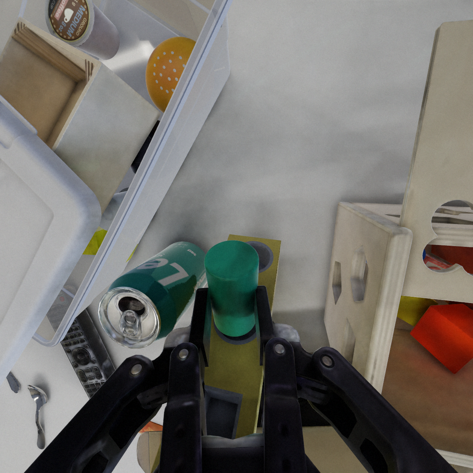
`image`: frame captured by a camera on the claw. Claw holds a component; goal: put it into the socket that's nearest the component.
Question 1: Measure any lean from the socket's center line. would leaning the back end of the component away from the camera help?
no

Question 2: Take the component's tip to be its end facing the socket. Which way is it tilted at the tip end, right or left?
left

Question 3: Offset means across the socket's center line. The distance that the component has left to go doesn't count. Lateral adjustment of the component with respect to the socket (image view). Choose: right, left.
Right

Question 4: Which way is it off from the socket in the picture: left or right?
Left
